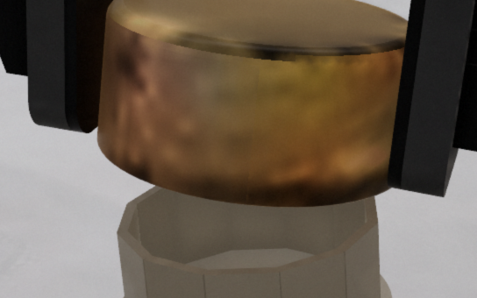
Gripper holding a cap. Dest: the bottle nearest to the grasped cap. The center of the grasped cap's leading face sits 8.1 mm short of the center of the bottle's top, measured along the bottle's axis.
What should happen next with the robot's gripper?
Tilt the cap's tail end 9.6 degrees left and 2.6 degrees closer to the camera, pivoting on its leading end. Shift the cap 2.1 mm closer to the camera. Then slide it straight on.
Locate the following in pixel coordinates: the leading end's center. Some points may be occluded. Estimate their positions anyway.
[251, 149]
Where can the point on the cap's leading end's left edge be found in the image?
[97, 137]
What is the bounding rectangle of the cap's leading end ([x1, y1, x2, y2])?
[97, 103, 405, 208]
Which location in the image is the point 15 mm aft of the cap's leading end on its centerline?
[263, 39]
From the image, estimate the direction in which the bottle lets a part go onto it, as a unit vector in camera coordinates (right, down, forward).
[0.07, 0.94, 0.35]
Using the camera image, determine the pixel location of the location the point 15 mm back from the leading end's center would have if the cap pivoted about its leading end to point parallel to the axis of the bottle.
[243, 40]
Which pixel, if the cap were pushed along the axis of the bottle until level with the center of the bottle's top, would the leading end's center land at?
[256, 205]
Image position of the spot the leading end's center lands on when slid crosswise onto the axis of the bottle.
[243, 156]
